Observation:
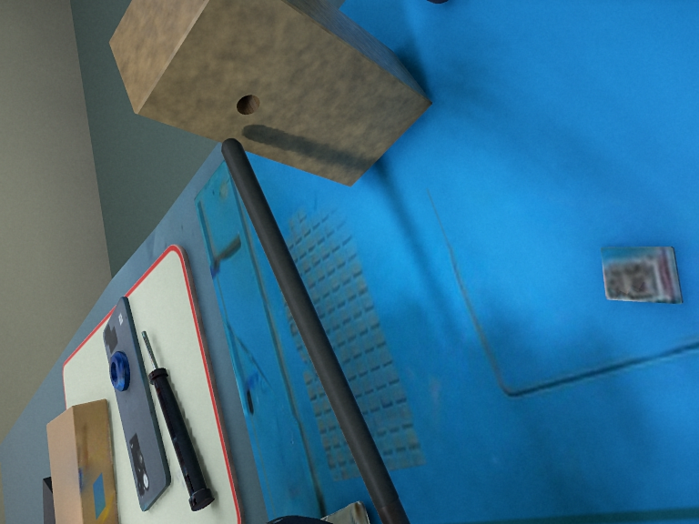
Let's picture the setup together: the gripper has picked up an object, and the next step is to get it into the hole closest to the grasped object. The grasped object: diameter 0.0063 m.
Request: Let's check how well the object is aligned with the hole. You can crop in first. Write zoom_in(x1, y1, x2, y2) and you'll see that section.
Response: zoom_in(140, 60, 310, 230)
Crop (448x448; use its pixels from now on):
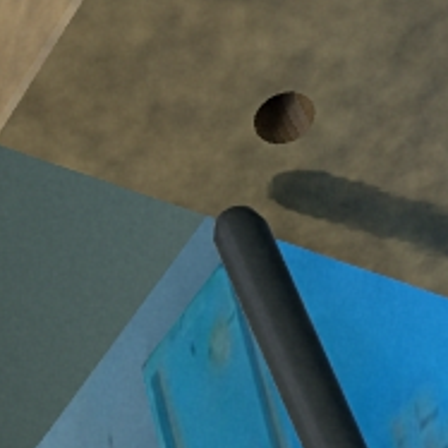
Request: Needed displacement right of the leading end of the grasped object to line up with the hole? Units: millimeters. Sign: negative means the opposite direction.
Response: 10.0
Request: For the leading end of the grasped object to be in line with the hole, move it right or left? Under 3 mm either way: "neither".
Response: right
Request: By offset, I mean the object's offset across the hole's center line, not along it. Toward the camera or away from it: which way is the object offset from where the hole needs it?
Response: Away
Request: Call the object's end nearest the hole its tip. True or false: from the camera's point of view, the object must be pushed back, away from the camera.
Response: False
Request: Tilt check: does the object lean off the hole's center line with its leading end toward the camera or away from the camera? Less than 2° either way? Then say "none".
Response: toward
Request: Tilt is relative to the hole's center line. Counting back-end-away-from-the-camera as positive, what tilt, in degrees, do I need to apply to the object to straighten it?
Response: -12 degrees
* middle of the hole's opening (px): (284, 118)
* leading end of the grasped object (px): (231, 211)
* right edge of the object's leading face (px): (253, 202)
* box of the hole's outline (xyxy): [253, 91, 315, 144]
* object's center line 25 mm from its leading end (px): (314, 401)
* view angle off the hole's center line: 44°
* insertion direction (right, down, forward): [-0.43, -0.79, 0.44]
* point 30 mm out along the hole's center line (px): (383, 308)
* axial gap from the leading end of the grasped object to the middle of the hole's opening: 7.0 mm
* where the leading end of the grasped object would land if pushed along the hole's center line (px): (211, 169)
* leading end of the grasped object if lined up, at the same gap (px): (306, 159)
